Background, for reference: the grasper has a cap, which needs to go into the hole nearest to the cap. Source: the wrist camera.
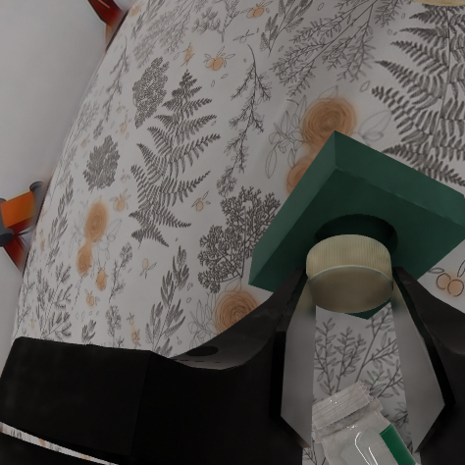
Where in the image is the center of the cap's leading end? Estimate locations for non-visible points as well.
(348, 261)
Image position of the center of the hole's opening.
(355, 244)
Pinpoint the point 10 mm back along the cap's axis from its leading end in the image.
(349, 284)
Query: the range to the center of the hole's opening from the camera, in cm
14.5 cm
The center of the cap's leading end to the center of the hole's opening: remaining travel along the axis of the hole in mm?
5 mm
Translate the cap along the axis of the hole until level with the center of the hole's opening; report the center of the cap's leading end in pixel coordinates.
(348, 251)
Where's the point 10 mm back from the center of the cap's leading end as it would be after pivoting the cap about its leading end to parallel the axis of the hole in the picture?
(349, 284)
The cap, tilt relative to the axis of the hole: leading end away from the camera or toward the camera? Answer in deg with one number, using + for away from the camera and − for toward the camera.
0
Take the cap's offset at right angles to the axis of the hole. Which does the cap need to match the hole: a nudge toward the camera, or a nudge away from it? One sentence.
It needs a nudge toward the camera.
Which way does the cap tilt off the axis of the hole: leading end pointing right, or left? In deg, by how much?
Right, 1°
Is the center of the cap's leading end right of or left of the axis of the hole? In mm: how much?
Left, 3 mm
